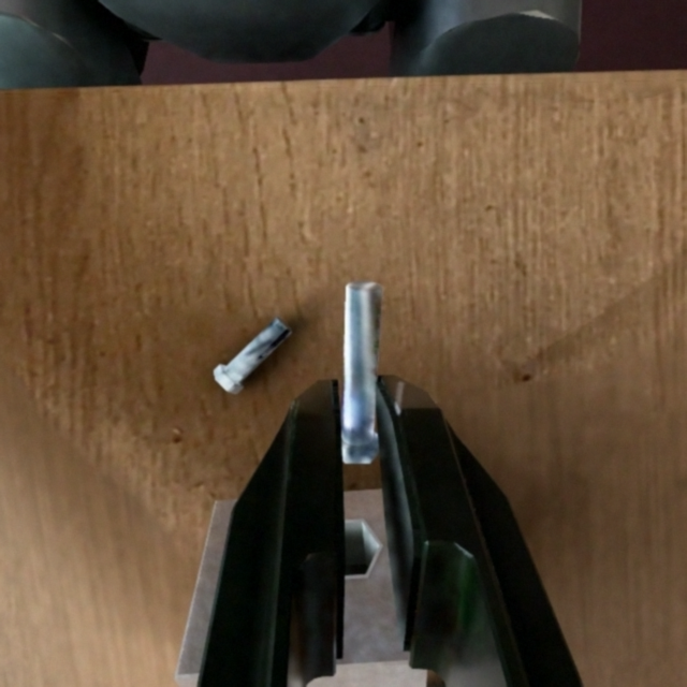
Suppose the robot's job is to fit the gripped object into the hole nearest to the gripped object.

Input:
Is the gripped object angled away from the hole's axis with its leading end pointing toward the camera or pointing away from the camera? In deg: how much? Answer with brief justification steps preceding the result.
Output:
Leading end at (356, 451)
30 mm back along its center line: (362, 333)
If it were straight, that would be at (347, 349)
The difference has a component of 17.5 px away from the camera
At about 2.78 px/mm, that's 17.5 / 2.78 = 6.3 mm
Its tail end leans asin(6.3 / 30) = 12° that way, so its leading end points toward the camera
Final answer: Toward, 12 deg
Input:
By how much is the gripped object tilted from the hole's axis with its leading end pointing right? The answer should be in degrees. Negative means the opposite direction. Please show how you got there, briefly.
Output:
Leading end at (356, 451)
30 mm back along its center line: (362, 333)
If it were straight, that would be at (347, 349)
The difference has a component of 18.1 px right
At about 4.83 px/mm, that's 18.1 / 4.83 = 3.7 mm
Its tail end leans asin(3.7 / 30) = 7° that way, so its leading end points left
Final answer: -7
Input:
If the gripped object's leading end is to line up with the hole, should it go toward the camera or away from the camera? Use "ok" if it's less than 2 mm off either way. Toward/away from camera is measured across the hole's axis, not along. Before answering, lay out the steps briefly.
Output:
Leading end at (356, 451), hole at (348, 547)
Gap along the axis ≈ 35.3 mm
Pushed straight in, it lands at (364, 537)
Its miss has a component of 8.6 px away from the camera
Scale that way ≈ 3.31 px/mm
Offset = 8.6 / 3.31 = 2.6 mm
Final answer: Toward
